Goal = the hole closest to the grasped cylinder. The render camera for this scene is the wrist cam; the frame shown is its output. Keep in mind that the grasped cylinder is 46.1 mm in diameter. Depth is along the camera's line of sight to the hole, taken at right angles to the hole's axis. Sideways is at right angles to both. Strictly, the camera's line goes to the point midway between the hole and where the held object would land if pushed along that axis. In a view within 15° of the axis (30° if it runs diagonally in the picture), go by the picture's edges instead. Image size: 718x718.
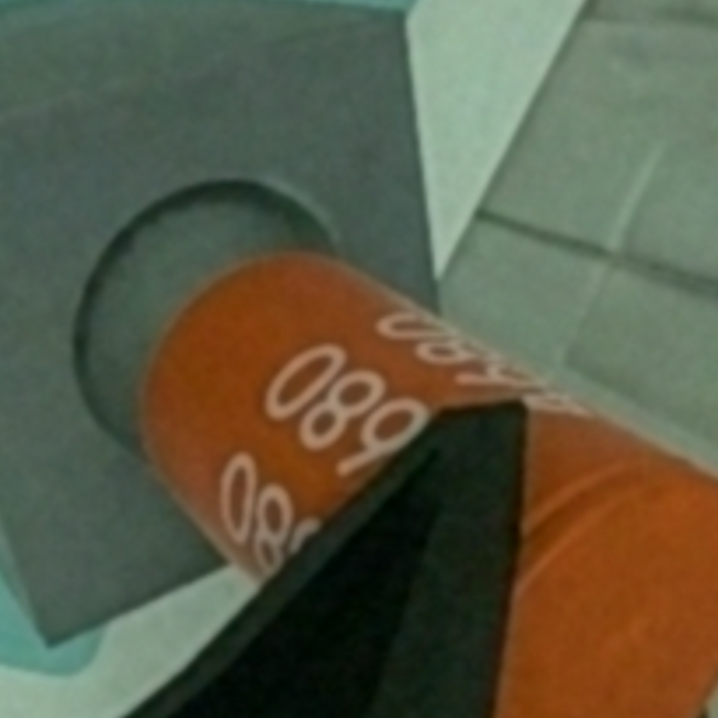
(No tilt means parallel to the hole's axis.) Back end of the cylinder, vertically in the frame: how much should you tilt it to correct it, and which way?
4°, up
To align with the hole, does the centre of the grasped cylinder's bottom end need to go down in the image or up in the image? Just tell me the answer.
Up
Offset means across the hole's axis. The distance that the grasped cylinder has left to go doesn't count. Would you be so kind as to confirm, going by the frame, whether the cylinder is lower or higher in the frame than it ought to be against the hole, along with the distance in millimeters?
Lower, 3.1 mm
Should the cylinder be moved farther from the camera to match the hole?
No
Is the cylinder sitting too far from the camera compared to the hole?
Yes
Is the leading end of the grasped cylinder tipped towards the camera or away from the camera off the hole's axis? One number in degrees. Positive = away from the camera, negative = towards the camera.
0
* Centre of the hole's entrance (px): (218, 331)
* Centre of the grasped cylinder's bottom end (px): (275, 391)
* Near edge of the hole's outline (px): (104, 251)
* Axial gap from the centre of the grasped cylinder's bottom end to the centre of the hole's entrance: 0.0150 m
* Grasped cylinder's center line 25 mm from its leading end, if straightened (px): (363, 450)
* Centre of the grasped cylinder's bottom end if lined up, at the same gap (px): (262, 359)
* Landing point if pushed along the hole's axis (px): (230, 361)
